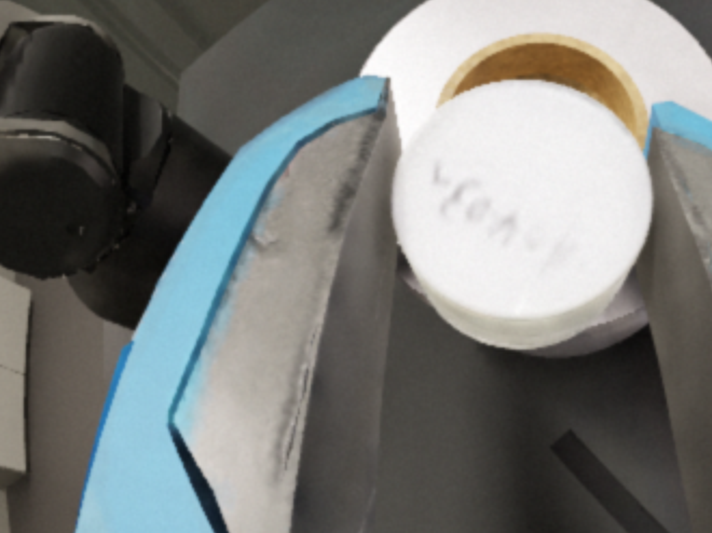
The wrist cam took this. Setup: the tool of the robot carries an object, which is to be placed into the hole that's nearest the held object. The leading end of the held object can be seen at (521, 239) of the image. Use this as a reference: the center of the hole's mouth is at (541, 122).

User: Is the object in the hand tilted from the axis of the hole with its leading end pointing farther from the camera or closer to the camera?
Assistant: Closer
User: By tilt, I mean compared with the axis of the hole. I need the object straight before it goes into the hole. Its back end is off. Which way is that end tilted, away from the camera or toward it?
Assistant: Away from the camera.
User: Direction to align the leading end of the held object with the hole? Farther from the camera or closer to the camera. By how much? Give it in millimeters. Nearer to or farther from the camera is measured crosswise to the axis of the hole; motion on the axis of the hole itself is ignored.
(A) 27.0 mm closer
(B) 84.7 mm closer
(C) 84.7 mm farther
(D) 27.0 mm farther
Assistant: D
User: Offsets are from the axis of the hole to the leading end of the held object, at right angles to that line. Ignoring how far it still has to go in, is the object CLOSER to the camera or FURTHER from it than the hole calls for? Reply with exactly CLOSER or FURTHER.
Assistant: CLOSER
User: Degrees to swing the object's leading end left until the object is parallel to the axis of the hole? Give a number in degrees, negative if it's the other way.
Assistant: -1
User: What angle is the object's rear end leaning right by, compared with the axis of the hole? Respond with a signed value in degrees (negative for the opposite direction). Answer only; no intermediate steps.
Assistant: 1
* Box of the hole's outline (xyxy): [445, 42, 636, 216]
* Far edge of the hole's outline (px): (541, 42)
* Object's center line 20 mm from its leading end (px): (521, 195)
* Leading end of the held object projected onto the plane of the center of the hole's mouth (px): (521, 246)
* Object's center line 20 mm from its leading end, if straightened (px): (519, 209)
